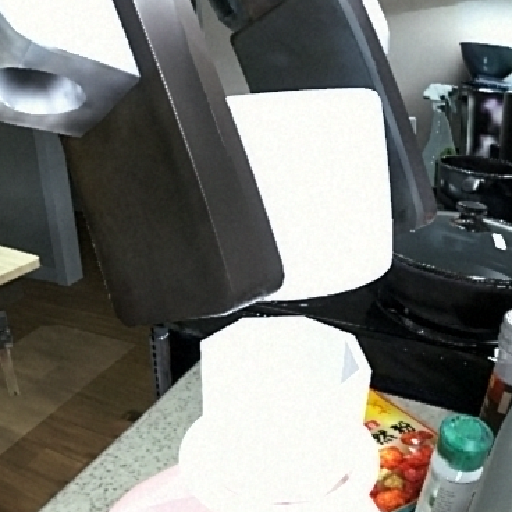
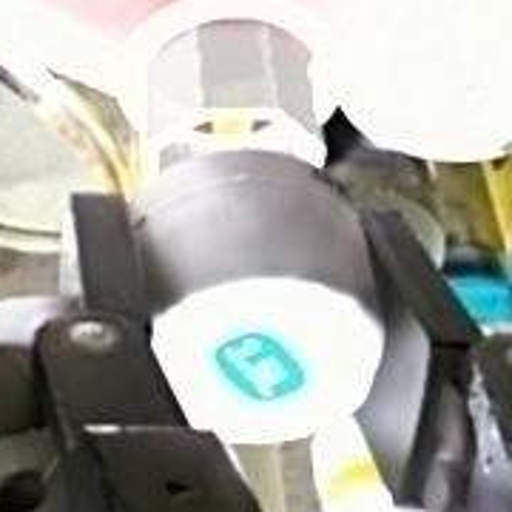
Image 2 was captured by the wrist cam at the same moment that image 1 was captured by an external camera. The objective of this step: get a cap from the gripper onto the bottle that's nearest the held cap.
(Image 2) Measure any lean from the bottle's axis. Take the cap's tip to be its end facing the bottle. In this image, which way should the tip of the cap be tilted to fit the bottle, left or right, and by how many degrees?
Right, 2.8 degrees
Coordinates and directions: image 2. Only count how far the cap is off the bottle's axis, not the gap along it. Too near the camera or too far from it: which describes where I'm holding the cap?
Too near the camera.
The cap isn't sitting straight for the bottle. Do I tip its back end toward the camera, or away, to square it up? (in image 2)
Away
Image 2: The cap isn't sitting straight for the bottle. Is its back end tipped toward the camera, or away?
Toward
